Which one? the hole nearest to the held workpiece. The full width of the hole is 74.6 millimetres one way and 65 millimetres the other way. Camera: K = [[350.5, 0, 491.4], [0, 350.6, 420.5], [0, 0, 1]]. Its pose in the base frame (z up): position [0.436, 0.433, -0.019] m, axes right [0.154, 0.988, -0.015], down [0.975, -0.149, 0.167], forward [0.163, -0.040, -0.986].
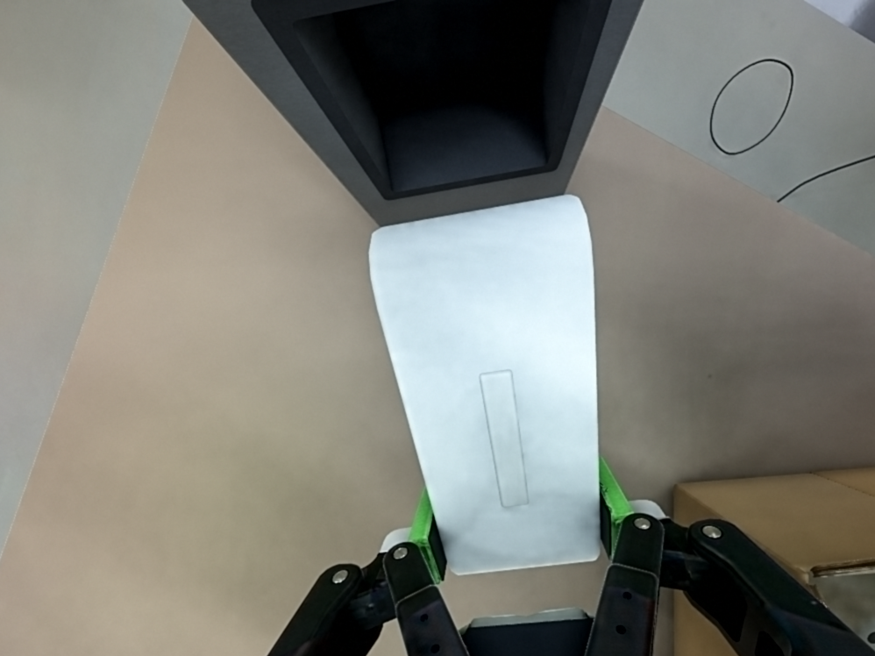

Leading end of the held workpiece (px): x=475, y=216
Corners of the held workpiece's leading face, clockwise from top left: x=368, y=226, x=579, y=188, x=554, y=208, x=403, y=235
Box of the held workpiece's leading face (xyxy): [368, 188, 579, 235]
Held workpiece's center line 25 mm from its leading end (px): x=487, y=294
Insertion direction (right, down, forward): [-0.15, -0.97, -0.16]

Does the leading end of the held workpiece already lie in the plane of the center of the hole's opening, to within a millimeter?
No
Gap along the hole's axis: 26.6 mm
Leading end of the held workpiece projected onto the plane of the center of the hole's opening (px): x=462, y=127

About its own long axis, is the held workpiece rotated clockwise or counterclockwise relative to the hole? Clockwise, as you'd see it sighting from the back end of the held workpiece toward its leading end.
Counterclockwise

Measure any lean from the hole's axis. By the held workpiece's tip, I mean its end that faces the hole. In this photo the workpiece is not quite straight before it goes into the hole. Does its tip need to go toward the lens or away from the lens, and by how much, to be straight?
Away from the lens, 15°

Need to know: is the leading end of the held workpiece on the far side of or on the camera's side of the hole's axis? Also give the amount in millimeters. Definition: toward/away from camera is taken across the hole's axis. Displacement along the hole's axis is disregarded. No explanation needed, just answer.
5.1 mm to the far side

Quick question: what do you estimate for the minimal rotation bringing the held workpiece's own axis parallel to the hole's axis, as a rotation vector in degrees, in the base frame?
[0, -15, 0]

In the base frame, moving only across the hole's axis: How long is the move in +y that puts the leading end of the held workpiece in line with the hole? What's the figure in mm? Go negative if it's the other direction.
-0.1

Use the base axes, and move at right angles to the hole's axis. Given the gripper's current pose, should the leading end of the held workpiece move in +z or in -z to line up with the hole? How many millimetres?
5.1 mm +z

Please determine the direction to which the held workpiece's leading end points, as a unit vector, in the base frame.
[-0.97, 0.00, 0.26]

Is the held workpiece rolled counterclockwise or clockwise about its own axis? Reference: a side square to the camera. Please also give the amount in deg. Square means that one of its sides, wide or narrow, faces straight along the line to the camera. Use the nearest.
2° counterclockwise

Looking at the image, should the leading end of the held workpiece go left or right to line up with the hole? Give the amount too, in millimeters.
0.1 mm left
